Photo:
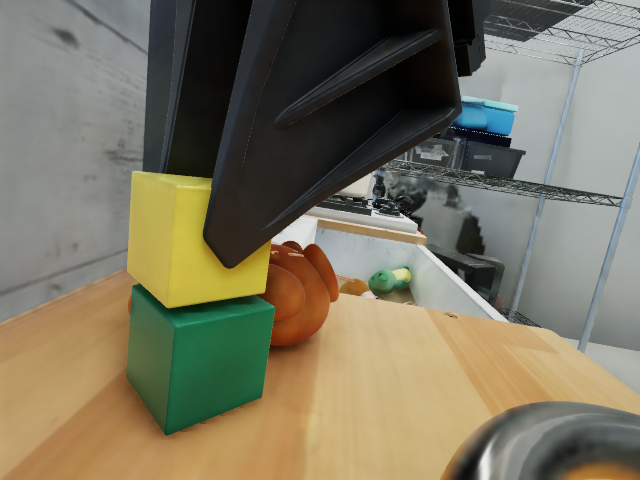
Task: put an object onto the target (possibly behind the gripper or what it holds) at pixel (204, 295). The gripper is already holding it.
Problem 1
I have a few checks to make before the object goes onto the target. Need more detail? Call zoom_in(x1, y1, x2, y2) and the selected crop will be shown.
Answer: zoom_in(50, 120, 340, 410)
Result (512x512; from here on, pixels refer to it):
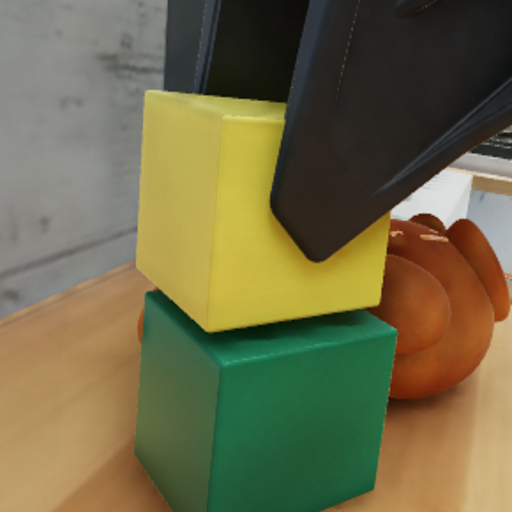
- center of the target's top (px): (272, 309)
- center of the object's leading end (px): (257, 287)
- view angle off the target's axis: 69 deg
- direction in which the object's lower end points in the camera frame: [-0.15, 0.97, 0.19]
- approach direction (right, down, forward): [-0.16, 0.97, 0.19]
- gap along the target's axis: 3 mm
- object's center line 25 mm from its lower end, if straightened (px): (273, 135)
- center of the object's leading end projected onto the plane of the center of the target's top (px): (256, 302)
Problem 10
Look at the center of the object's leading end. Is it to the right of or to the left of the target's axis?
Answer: left
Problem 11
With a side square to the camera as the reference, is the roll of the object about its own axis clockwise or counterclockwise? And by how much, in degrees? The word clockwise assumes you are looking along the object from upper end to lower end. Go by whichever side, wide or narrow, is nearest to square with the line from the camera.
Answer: counterclockwise, 27 deg
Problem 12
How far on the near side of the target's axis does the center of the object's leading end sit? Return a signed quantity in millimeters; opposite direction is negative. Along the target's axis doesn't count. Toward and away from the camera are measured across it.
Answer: -3
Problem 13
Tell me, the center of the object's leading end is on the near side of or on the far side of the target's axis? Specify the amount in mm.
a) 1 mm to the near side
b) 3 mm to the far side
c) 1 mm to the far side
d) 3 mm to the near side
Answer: b
